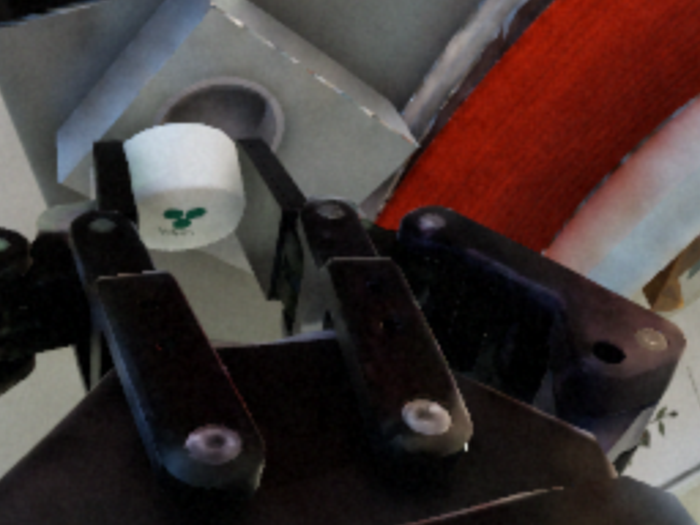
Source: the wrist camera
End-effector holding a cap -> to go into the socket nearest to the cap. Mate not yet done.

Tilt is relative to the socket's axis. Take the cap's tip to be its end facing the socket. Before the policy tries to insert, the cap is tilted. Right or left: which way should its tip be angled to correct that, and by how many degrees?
Left, 5 degrees

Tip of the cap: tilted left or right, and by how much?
Right by 5°

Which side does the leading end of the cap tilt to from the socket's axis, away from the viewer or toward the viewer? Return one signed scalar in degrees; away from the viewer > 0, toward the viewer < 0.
-15

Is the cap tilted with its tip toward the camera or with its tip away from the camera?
It's tilted 15° with its tip toward the camera.
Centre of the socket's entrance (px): [217, 135]
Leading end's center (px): [174, 159]
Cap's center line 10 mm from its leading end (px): [179, 194]
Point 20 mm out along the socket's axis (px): [233, 188]
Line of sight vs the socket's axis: 40°
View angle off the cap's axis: 56°
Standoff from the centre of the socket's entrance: 8.8 mm
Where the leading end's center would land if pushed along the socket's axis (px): [169, 136]
